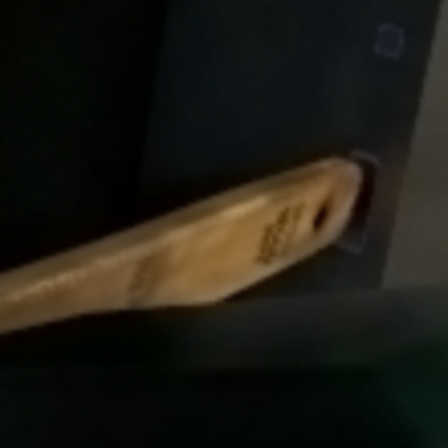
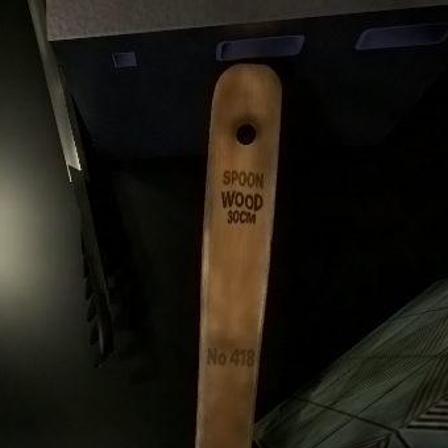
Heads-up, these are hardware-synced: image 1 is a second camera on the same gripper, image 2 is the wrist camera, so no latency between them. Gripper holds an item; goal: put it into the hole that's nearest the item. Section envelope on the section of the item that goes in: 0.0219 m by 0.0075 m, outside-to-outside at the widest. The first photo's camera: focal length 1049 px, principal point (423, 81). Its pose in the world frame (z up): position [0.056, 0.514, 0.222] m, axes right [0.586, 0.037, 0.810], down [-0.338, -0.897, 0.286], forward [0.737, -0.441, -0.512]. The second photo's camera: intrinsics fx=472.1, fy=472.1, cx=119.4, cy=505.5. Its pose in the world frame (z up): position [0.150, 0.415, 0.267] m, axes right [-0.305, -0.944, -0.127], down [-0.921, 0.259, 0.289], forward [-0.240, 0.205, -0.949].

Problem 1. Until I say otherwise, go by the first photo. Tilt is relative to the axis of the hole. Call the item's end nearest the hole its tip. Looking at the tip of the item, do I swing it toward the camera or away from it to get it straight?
Toward

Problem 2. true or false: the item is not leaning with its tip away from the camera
false

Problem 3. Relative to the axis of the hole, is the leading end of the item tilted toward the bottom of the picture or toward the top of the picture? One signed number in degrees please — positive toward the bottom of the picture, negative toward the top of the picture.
-5

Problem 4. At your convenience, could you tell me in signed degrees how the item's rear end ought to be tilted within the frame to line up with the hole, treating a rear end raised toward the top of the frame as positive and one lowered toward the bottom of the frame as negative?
+5°

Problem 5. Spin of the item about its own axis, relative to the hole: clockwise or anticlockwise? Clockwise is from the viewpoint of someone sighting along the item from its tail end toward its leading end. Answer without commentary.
clockwise

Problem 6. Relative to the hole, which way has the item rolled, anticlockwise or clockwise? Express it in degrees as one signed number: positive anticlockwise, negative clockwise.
-6

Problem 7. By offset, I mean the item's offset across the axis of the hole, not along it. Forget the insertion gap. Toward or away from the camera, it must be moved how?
Away from the camera

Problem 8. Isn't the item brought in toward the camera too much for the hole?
Yes
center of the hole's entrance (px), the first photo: (356, 202)
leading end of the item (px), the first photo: (345, 194)
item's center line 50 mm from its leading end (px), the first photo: (241, 238)
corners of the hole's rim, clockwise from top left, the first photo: (351, 153), (379, 164), (361, 250), (334, 238)
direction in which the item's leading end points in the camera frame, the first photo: [0.36, -0.09, 0.93]
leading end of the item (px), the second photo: (248, 70)
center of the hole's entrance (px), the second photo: (259, 48)
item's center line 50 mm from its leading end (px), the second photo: (237, 234)
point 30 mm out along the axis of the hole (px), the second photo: (251, 160)
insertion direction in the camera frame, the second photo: [0.00, -0.96, -0.29]
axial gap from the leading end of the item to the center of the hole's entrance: 5.4 mm
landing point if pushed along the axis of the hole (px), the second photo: (249, 49)
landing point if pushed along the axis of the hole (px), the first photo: (358, 191)

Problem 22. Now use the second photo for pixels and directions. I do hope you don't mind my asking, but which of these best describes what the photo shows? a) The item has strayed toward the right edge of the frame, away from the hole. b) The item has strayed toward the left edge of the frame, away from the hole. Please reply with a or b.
b

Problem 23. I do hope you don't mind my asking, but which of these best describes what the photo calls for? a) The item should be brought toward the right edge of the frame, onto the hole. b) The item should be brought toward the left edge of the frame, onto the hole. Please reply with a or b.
a
